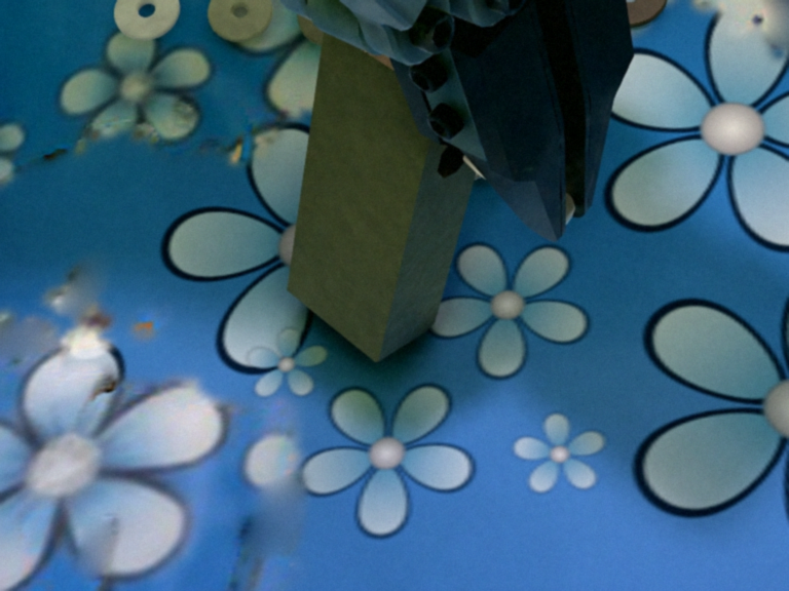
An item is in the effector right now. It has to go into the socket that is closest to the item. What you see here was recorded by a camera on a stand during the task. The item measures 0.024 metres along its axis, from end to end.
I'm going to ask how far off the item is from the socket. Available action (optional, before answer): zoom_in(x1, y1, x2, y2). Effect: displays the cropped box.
zoom_in(430, 60, 610, 240)
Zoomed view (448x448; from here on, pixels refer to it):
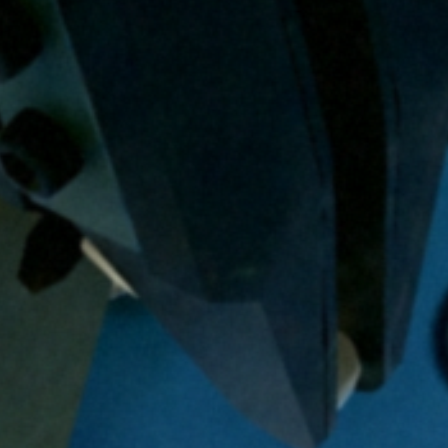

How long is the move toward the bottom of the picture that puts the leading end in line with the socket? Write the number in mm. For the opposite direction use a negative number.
+1.6

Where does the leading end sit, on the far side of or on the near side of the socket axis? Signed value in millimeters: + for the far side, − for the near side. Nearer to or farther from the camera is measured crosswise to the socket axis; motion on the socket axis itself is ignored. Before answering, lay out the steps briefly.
Leading end at (95, 233), socket at (62, 237)
Gap along the axis ≈ 0.1 mm
Pushed straight in, it lands at (94, 232)
Its miss has a component of 24.2 px to the far side
Scale that way ≈ 5.94 px/mm
Offset = 24.2 / 5.94 = 4.1 mm
Answer: +4.1

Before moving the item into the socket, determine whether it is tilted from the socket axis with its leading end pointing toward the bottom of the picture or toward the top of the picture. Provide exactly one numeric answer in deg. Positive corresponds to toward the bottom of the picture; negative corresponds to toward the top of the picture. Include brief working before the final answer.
Leading end at (95, 233)
20 mm back along its center line: (302, 366)
If it were straight, that would be at (299, 367)
The difference has a component of 2.4 px toward the top of the picture
At about 13.75 px/mm, that's 2.4 / 13.75 = 0.2 mm
Its rear end leans asin(0.2 / 20) = 1° that way, so its leading end points toward the bottom of the picture
Answer: +1
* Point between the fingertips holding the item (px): (326, 417)
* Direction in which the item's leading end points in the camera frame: [-0.73, -0.55, 0.41]
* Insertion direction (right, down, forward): [-0.72, -0.55, 0.43]
